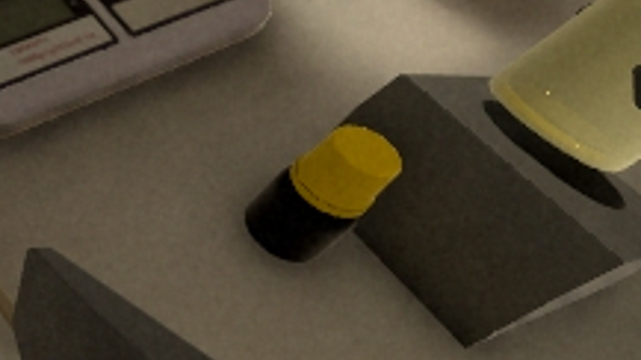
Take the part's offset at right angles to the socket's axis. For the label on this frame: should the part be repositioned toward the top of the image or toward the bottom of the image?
Bottom
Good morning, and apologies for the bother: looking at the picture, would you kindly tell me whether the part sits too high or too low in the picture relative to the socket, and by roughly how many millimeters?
Too high, by 6 mm
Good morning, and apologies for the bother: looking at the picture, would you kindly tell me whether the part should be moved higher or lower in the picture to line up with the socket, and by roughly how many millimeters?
Lower, by 6 mm
